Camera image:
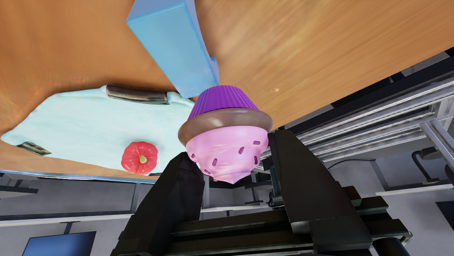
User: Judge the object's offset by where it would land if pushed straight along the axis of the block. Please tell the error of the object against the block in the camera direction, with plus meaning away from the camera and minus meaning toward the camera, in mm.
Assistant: +10 mm
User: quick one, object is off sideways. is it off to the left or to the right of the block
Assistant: to the right
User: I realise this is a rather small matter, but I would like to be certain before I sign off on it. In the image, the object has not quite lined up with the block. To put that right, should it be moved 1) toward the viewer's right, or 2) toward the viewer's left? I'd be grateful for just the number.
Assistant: 2
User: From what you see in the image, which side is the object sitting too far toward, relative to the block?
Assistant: The right
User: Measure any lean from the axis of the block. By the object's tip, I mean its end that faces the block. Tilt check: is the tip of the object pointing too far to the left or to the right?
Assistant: left
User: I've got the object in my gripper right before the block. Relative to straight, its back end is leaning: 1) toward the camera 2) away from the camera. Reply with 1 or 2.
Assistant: 2
